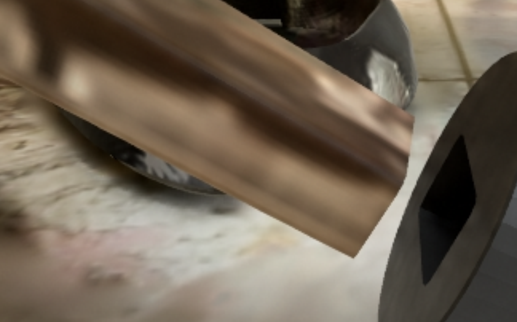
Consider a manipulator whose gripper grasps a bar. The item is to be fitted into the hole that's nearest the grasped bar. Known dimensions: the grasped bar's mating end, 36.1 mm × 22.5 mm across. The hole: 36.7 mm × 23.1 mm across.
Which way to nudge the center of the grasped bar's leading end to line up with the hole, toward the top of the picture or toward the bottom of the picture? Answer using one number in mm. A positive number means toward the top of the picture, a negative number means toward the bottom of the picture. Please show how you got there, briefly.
Leading end at (385, 184), hole at (443, 206)
Gap along the axis ≈ 13.6 mm
Pushed straight in, it lands at (440, 208)
Its miss has a component of 3.4 px toward the bottom of the picture
Scale that way ≈ 4.54 px/mm
Offset = 3.4 / 4.54 = 0.7 mm
Answer: +0.7
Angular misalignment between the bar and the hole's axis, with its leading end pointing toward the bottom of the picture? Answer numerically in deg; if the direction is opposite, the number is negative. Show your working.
Leading end at (385, 184)
50 mm back along its center line: (165, 56)
If it were straight, that would be at (153, 81)
The difference has a component of 28.0 px toward the top of the picture
At about 5.19 px/mm, that's 28.0 / 5.19 = 5.4 mm
Its back end leans asin(5.4 / 50) = 6° that way, so its leading end points toward the bottom of the picture
Answer: +6
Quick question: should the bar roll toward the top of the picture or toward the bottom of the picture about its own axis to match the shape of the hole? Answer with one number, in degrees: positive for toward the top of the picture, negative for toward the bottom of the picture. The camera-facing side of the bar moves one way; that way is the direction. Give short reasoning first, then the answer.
Across its leading end, its midline runs from (361, 221) to (411, 143)
Matched to the hole, that would run from (360, 222) to (411, 142)
So it's rolled about 2° toward the bottom of the picture
Answer: +2
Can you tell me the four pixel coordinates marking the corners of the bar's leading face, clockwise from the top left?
(416, 112), (406, 182), (350, 264), (369, 185)
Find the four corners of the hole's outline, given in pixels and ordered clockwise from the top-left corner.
(462, 129), (478, 202), (423, 292), (418, 208)
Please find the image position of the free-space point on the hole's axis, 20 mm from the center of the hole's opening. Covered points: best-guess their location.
(360, 169)
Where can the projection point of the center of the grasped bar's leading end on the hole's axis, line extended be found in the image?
(388, 181)
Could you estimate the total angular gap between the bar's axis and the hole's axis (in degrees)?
6
